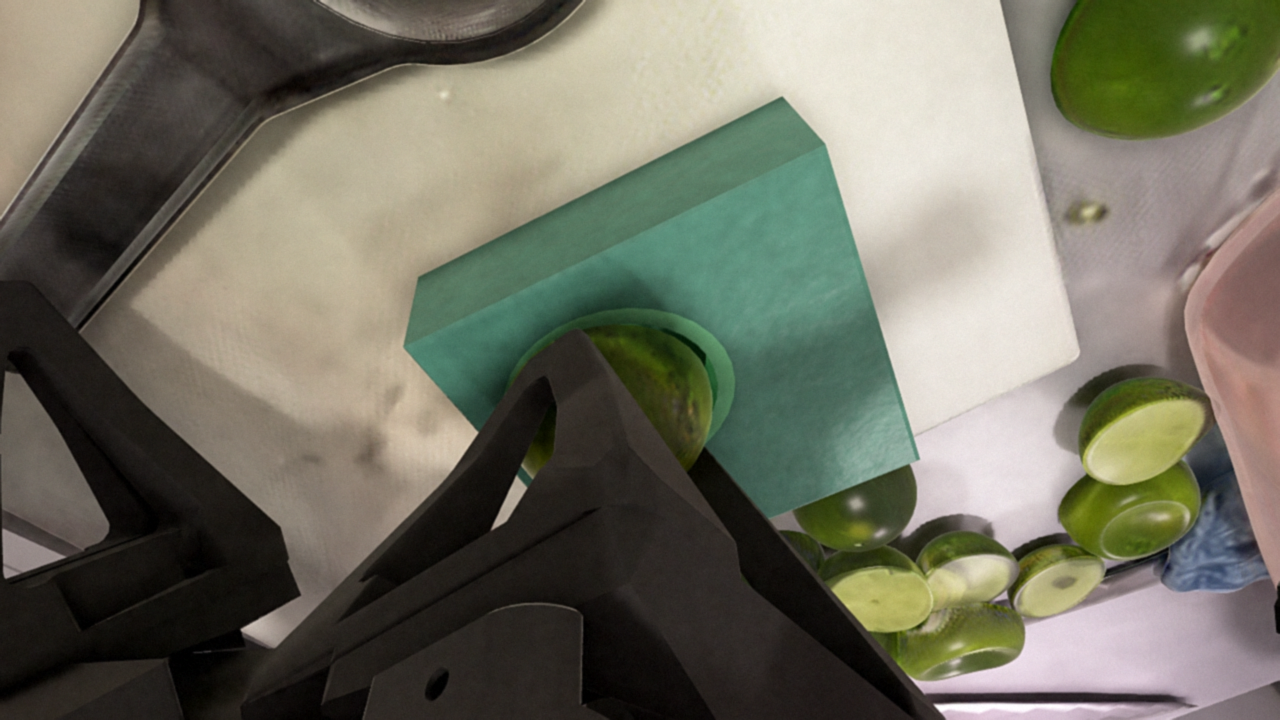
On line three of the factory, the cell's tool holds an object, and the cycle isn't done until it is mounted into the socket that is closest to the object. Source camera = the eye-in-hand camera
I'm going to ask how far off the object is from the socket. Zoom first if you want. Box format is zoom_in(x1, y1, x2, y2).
zoom_in(320, 170, 800, 650)
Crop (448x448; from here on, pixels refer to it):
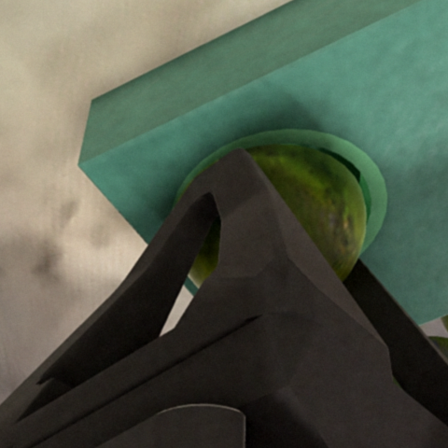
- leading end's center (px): (269, 220)
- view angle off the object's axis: 40.6°
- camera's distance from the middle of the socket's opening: 17.1 cm
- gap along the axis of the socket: 7.4 mm
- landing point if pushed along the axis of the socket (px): (266, 201)
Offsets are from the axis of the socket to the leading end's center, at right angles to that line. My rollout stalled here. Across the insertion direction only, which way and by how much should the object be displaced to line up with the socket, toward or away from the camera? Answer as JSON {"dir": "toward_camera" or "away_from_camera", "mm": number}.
{"dir": "away_from_camera", "mm": 6.0}
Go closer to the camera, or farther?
Farther.
